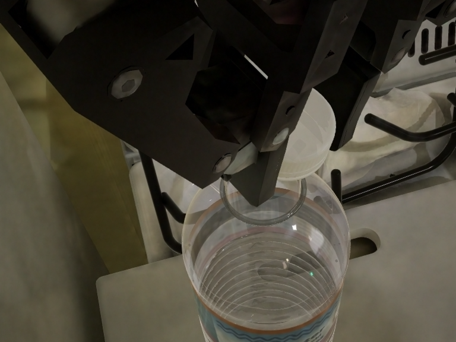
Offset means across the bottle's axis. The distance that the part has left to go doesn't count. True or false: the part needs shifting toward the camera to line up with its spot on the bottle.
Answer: True
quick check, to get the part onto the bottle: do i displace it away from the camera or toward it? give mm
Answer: toward the camera, 6 mm
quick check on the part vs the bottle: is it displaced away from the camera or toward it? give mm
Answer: away from the camera, 6 mm
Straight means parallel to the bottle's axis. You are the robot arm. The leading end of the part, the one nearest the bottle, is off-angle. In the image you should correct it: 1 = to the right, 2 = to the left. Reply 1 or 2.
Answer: 1
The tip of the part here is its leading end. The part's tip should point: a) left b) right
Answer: b
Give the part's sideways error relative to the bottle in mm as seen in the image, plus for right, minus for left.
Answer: +6 mm
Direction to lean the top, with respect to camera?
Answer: Away from the camera.
